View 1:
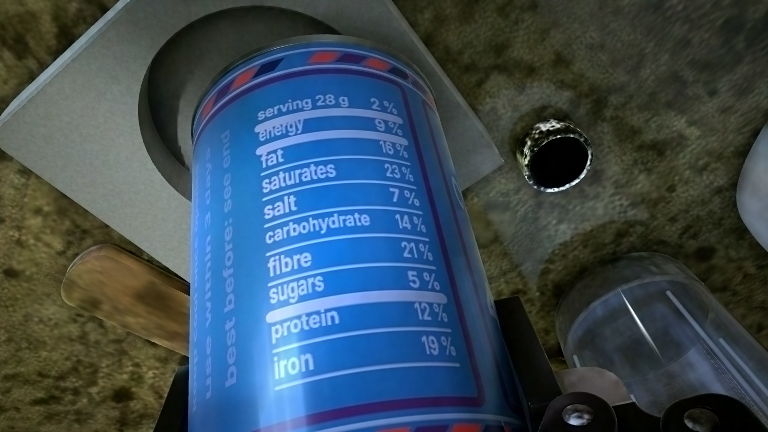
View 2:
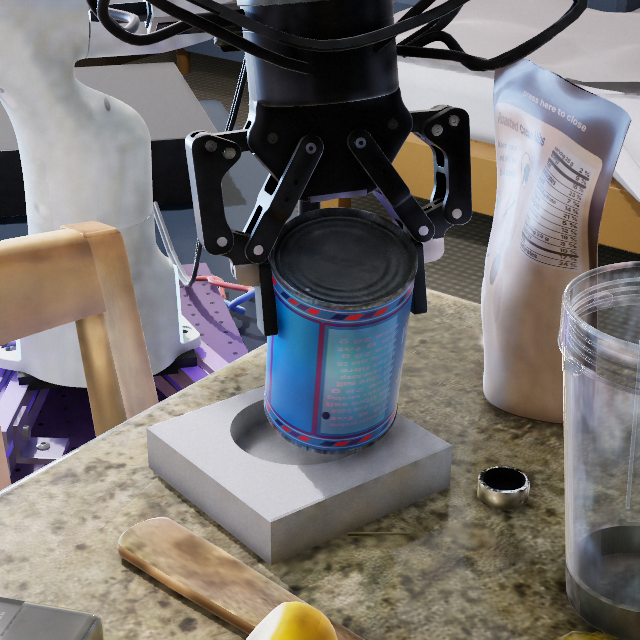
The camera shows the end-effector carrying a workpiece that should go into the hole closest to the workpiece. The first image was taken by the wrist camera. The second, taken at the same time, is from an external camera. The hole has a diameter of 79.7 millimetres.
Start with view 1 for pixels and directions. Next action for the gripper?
Tilt the workpiece's tail end 4° to the left and 19° toward the viewer, pivoting on its leading end. Shift the workpiece 16 mm to the left and 6 mm away from the viewer. Then push it straight in.
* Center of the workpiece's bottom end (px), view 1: (318,132)
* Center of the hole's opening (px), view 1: (267,128)
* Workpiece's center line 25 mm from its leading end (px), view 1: (327,197)
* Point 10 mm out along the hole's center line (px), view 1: (266,143)
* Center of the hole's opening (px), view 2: (301,427)
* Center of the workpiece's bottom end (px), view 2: (330,403)
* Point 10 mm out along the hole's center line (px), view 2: (301,412)
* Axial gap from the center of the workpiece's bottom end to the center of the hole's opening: 13 mm
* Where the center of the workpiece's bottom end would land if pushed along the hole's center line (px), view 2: (330,423)
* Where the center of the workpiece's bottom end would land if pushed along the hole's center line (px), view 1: (316,113)

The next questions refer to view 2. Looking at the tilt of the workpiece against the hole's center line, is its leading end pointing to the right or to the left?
Left

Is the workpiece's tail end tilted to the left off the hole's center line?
No
